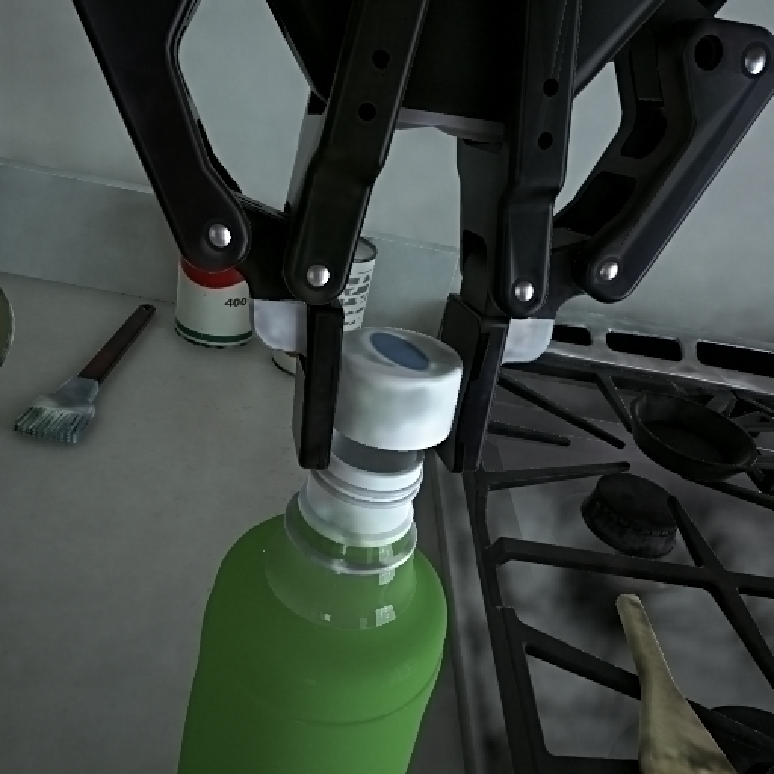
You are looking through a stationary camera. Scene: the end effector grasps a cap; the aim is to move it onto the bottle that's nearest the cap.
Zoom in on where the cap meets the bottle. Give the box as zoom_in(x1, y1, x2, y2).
zoom_in(270, 340, 470, 540)
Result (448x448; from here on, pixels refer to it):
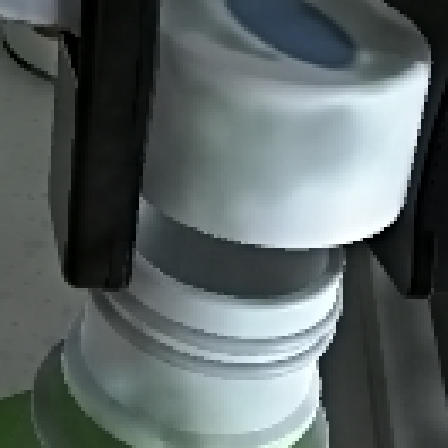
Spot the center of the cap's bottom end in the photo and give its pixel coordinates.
(263, 171)
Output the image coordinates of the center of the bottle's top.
(226, 230)
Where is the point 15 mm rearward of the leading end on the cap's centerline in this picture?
(285, 41)
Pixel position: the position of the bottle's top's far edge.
(242, 168)
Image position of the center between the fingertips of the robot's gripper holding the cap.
(250, 249)
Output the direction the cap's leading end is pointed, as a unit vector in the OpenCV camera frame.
[-0.15, 0.89, 0.44]
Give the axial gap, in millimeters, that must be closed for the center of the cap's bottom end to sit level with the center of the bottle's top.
7 mm
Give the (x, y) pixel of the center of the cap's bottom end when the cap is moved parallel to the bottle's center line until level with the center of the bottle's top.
(250, 224)
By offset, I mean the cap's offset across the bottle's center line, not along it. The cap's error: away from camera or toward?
Away from the camera.
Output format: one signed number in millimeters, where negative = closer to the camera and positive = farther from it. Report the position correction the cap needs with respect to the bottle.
-2
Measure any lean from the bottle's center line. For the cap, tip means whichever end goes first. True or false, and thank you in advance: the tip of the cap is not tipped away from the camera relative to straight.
True
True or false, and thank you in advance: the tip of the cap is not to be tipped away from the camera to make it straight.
False
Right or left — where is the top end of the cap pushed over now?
It is pushed over to the left.
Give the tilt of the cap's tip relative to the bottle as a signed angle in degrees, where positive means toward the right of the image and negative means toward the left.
+3.7°
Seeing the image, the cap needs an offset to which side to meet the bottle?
The left
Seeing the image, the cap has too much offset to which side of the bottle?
The right
